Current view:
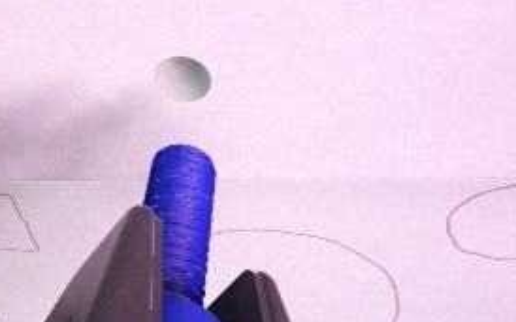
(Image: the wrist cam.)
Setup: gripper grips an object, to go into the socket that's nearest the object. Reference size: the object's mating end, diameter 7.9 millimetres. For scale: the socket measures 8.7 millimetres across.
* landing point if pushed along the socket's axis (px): [200, 68]
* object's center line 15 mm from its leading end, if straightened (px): [166, 276]
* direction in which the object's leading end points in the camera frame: [0.15, -0.63, 0.77]
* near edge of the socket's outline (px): [185, 57]
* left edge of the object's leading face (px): [151, 161]
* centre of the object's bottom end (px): [184, 167]

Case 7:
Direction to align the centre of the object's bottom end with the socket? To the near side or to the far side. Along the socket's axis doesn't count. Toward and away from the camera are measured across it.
far side

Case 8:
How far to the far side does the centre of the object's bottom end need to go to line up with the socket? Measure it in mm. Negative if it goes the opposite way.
3.0
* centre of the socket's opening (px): [181, 80]
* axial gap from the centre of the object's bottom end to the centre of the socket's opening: 20.5 mm
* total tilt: 1°
